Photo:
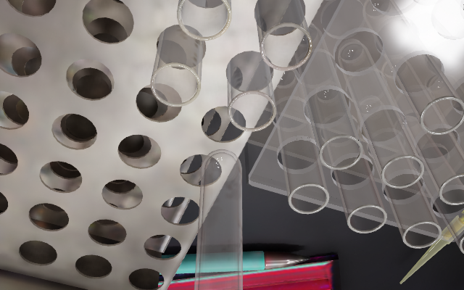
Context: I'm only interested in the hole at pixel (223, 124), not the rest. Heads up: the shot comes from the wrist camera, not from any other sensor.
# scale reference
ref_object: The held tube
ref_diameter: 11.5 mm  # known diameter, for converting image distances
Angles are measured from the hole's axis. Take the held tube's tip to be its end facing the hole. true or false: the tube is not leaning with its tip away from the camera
true
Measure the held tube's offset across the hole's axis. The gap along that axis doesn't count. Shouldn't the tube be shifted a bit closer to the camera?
Yes
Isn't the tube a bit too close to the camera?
No
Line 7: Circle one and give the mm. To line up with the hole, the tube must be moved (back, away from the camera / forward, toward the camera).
Forward, toward the camera, 9 mm
